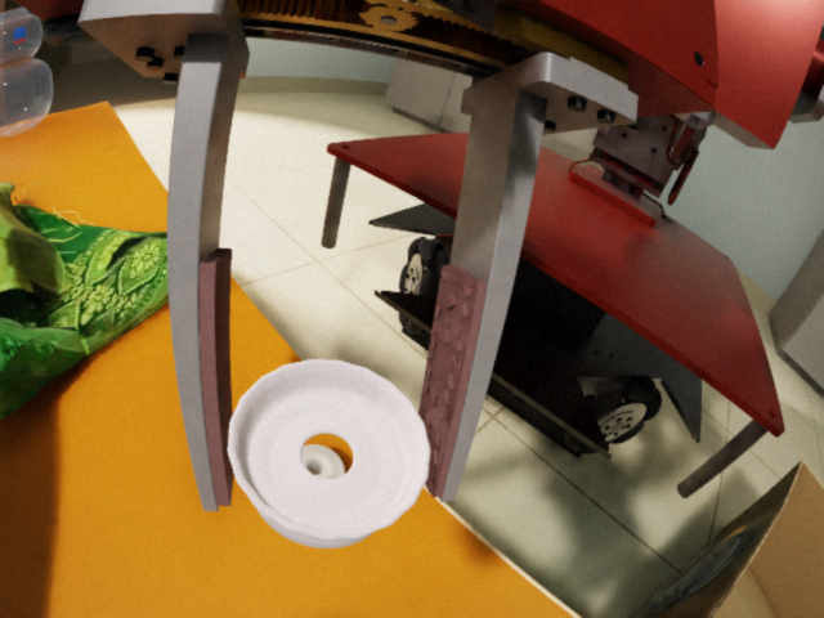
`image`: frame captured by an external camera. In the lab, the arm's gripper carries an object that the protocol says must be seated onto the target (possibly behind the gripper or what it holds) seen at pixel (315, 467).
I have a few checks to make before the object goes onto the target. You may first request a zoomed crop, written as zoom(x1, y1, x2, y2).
zoom(240, 380, 470, 610)
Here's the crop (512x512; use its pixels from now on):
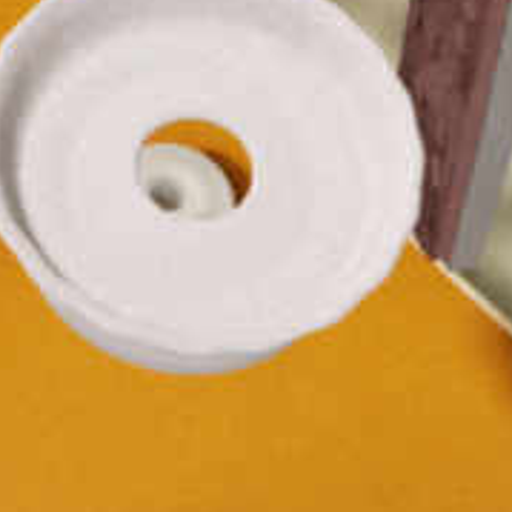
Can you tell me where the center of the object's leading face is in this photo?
(186,214)
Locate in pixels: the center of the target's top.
(169,195)
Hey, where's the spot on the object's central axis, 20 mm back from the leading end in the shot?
(201,143)
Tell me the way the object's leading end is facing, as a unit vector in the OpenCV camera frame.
[-0.26, 0.72, 0.65]
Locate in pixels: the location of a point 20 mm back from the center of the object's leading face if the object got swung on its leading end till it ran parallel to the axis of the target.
(201,134)
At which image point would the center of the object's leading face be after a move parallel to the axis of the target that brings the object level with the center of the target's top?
(185,218)
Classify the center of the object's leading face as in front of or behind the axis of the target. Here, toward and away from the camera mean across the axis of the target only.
in front
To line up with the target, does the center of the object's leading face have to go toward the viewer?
no
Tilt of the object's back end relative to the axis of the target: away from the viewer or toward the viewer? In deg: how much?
toward, 3°
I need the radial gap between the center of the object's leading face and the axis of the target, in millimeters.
3.9 mm
